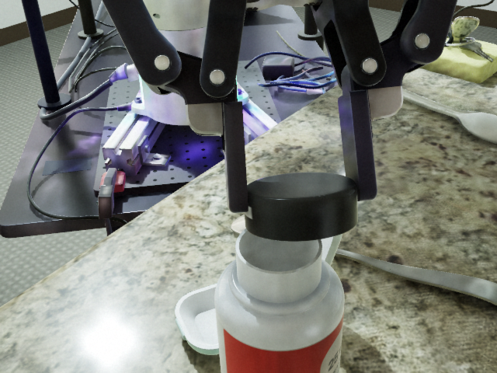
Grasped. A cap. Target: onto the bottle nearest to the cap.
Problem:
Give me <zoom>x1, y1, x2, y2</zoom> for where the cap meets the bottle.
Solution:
<zoom>190, 110, 390, 310</zoom>
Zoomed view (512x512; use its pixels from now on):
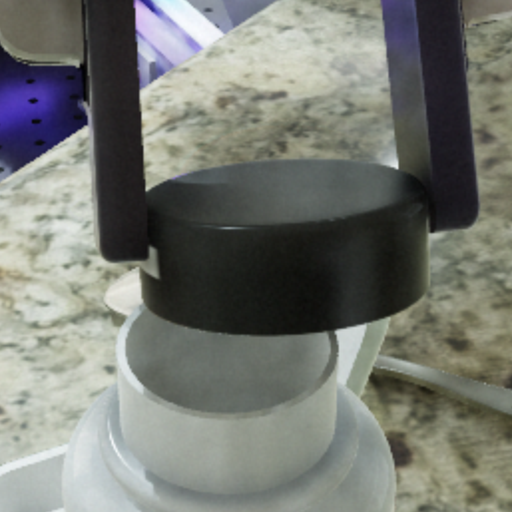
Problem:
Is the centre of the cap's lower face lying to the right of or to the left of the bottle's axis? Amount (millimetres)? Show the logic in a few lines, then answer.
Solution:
Lower end at (284, 289), bottle at (226, 344)
Gap along the axis ≈ 9.3 mm
Pushed straight on, it lands at (283, 341)
Its miss has a component of 57.2 px to the right
Scale that way ≈ 7.04 px/mm
Offset = 57.2 / 7.04 = 8.1 mm
=> 8.1 mm right
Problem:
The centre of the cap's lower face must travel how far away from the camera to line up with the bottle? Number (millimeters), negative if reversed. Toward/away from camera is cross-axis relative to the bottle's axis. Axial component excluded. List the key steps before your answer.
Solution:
Lower end at (284, 289), bottle at (226, 344)
Gap along the axis ≈ 9.3 mm
Pushed straight on, it lands at (283, 341)
Its miss has a component of 4.6 px further from the camera
Scale that way ≈ 4.46 px/mm
Offset = 4.6 / 4.46 = 1.0 mm
=> -1.0
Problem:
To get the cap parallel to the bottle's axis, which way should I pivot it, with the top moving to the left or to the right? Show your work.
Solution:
Lower end at (284, 289)
10 mm back along its center line: (280, 219)
If it were straight, that would be at (286, 230)
The difference has a component of 5.0 px to the left
At about 7.36 px/mm, that's 5.0 / 7.36 = 0.7 mm
Its top leans asin(0.7 / 10) = 4° that way, so its lower end points to the right
=> right
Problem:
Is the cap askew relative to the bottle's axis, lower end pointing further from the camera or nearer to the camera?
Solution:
nearer
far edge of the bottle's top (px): (228, 277)
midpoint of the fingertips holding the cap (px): (281, 246)
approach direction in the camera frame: [0.03, 0.83, 0.55]
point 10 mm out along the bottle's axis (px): (226, 288)
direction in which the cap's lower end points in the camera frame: [0.08, 0.97, 0.24]
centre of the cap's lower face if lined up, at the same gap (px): (226, 292)
